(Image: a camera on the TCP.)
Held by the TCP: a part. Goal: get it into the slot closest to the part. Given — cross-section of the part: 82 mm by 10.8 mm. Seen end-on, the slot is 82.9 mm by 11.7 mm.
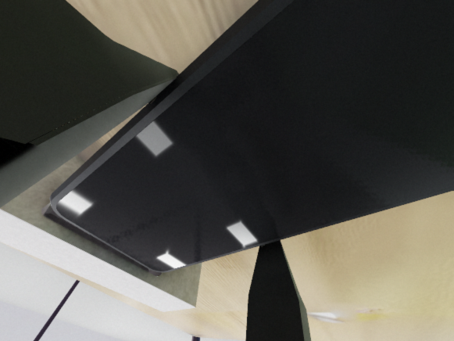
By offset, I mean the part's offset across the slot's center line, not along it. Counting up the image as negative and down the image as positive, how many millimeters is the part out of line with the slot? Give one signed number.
+1.0 mm
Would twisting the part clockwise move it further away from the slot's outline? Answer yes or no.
No
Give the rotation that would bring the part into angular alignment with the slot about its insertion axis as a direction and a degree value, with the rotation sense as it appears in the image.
clockwise 2 deg
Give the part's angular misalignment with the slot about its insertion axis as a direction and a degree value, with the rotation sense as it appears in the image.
anticlockwise 2 deg
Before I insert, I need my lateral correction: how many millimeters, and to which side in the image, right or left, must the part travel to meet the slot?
1.6 mm, right
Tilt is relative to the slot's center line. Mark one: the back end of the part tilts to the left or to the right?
right
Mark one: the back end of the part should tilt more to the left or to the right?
left
